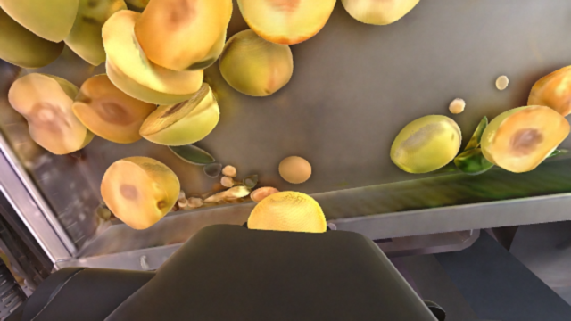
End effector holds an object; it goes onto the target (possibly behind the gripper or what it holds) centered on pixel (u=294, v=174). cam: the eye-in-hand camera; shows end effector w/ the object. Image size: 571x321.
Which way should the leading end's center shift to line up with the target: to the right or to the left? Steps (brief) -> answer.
Leading end at (288, 230), target at (294, 174)
Gap along the axis ≈ 70.4 mm
Pushed straight on, it lands at (291, 183)
Its miss has a component of 2.9 px to the left
Scale that way ≈ 1.02 px/mm
Offset = 2.9 / 1.02 = 2.8 mm
Final answer: right
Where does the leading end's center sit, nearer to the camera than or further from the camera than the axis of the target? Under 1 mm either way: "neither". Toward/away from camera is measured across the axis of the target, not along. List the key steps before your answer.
Leading end at (288, 230), target at (294, 174)
Gap along the axis ≈ 70.4 mm
Pushed straight on, it lands at (291, 183)
Its miss has a component of 9.3 px further from the camera
Scale that way ≈ 0.92 px/mm
Offset = 9.3 / 0.92 = 10.1 mm
Final answer: further
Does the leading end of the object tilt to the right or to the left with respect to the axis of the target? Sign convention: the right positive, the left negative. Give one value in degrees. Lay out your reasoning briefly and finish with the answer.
Leading end at (288, 230)
10 mm back along its center line: (287, 239)
If it were straight, that would be at (287, 240)
The difference has a component of 0.2 px to the right
At about 1.51 px/mm, that's 0.2 / 1.51 = 0.1 mm
Its back end leans asin(0.1 / 10) = 1° that way, so its leading end points to the left
Final answer: -1
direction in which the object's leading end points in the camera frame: [0.04, -0.30, 0.95]
